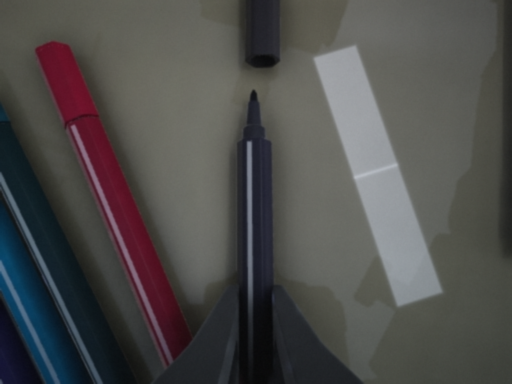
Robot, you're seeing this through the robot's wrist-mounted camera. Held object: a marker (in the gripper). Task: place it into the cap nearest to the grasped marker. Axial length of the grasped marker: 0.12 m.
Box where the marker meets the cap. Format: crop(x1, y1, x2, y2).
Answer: crop(160, 30, 320, 190)
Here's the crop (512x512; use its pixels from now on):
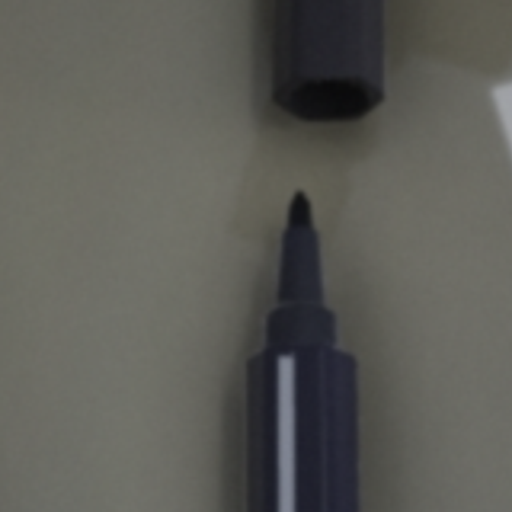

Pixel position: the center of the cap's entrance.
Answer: x=328, y=99

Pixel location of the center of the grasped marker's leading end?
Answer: x=299, y=189

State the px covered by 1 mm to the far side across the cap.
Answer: 4.6

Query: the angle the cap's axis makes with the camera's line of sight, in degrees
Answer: 64°

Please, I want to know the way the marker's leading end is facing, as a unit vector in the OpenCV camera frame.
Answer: [-0.01, -0.99, 0.16]

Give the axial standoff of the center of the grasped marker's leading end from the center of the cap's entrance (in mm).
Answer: 9.6 mm

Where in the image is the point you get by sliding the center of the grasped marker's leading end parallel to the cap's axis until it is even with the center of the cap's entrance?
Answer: x=300, y=99

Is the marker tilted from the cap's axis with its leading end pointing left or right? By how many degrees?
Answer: left, 1°

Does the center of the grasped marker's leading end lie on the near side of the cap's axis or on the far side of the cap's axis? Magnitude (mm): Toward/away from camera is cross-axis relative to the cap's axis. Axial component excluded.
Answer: near side, 0.2 mm

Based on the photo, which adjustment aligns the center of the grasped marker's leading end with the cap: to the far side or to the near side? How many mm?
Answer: far side, 0.2 mm

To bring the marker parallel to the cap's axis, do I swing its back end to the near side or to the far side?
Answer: far side
